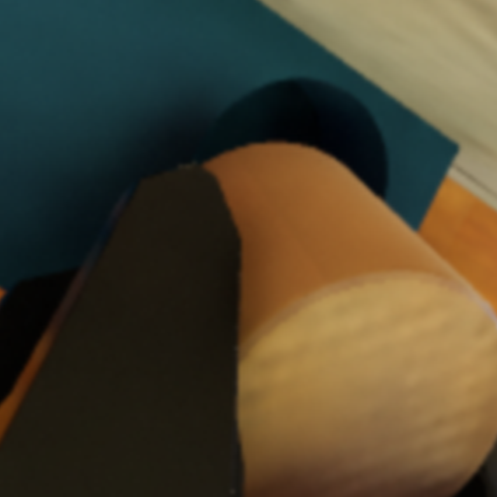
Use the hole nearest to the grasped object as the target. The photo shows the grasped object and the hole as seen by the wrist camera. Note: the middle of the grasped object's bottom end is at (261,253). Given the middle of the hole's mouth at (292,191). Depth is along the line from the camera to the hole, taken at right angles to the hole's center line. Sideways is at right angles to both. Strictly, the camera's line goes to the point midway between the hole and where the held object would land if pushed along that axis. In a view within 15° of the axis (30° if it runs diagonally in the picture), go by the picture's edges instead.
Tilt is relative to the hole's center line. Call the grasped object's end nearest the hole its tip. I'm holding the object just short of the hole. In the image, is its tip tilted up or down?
Up
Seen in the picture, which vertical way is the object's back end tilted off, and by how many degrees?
Down, 10°
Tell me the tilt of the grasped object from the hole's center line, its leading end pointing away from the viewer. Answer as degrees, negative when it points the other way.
3
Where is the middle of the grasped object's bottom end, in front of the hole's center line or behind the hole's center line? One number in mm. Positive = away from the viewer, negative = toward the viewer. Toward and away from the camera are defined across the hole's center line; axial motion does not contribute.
-2.1
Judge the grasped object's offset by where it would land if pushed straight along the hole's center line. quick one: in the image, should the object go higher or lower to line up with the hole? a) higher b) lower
a
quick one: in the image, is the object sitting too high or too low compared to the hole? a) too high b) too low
b
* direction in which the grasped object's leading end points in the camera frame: [-0.27, -0.32, 0.91]
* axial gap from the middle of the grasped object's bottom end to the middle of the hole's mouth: 5.4 mm
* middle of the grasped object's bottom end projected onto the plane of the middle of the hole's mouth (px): (243,237)
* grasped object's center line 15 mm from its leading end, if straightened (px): (326,308)
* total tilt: 11 degrees
